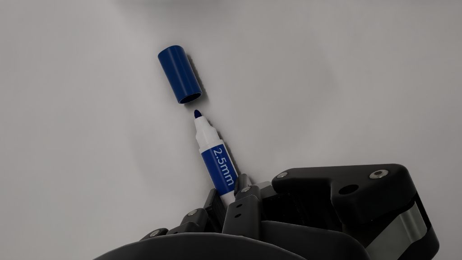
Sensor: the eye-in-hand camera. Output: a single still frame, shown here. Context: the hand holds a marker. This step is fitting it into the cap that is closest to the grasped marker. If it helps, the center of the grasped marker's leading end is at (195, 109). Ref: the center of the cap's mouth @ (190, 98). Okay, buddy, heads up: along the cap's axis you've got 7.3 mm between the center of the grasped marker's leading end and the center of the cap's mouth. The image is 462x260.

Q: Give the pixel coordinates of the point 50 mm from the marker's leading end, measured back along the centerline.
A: (227, 184)

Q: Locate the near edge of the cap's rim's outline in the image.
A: (189, 95)

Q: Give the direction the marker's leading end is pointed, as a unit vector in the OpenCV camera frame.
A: [-0.40, -0.90, 0.15]

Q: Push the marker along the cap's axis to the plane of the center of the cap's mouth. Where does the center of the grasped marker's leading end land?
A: (191, 99)

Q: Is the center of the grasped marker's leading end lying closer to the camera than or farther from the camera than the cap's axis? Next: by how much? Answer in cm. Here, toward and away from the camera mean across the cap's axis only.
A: Unclear from this view: probably between 0.00 cm and 1.00 cm farther. I'd look again from closer, or from another side.

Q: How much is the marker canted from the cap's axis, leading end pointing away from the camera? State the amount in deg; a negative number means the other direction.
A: 2
